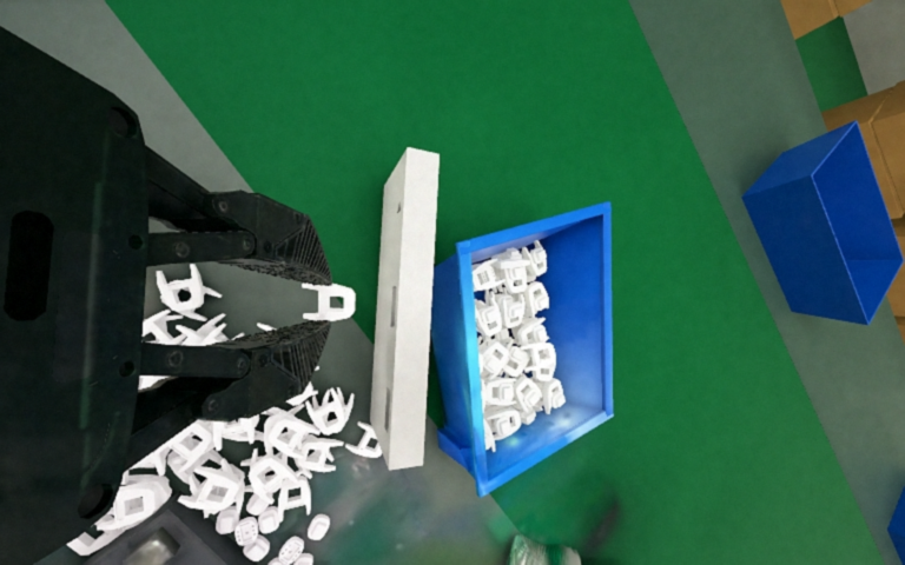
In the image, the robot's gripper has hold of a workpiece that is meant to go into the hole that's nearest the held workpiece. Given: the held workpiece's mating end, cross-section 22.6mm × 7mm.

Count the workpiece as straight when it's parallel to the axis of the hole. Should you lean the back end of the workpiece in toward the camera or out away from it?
toward
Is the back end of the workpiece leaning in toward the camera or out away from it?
away
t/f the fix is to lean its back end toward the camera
true
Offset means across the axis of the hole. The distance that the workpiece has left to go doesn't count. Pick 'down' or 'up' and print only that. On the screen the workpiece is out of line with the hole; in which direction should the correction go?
down
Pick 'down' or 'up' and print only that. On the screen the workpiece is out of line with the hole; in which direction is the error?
up
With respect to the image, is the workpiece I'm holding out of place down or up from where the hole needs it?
up
